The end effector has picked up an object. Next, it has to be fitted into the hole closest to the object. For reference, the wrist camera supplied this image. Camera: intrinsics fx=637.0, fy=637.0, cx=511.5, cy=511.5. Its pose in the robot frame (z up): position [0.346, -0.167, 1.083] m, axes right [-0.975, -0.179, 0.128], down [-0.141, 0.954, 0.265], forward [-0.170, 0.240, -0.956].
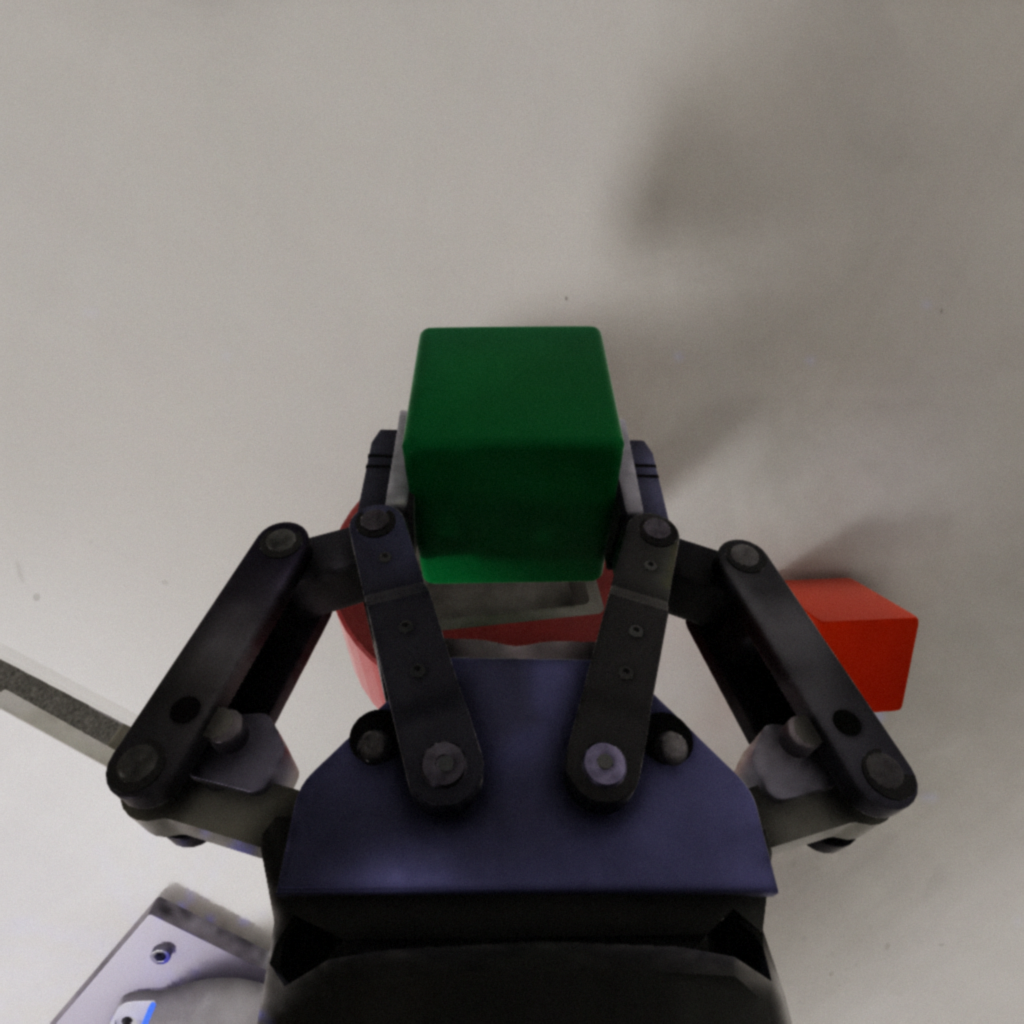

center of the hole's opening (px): [500, 549]
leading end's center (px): [511, 519]
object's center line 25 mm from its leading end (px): [511, 456]
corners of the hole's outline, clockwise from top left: [422, 502], [560, 490], [591, 604], [428, 620]
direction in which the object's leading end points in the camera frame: [0.00, 0.69, 0.72]
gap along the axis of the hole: 22.7 mm
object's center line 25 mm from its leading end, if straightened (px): [512, 455]
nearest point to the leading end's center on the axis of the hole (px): [501, 501]
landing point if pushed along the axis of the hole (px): [510, 567]
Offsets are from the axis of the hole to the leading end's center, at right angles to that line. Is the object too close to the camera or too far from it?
Too close
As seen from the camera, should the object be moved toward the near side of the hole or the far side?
far
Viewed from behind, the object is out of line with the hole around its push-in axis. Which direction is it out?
Clockwise
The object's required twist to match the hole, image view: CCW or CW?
CCW
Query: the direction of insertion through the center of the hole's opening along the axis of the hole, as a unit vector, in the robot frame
[-0.20, 0.84, -0.50]
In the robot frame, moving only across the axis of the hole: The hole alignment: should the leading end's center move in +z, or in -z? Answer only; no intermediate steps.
-z
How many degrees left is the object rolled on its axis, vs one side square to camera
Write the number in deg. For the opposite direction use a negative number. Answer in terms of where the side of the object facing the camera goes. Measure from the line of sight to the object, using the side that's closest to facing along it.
-1
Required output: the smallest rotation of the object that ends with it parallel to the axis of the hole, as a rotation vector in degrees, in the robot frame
[1, 0, -1]
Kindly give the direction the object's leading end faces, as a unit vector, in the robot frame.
[-0.22, 0.83, -0.51]
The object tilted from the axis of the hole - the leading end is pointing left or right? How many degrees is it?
1° right
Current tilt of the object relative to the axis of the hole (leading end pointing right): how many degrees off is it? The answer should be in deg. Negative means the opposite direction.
1
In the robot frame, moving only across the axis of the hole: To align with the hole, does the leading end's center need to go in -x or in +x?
+x
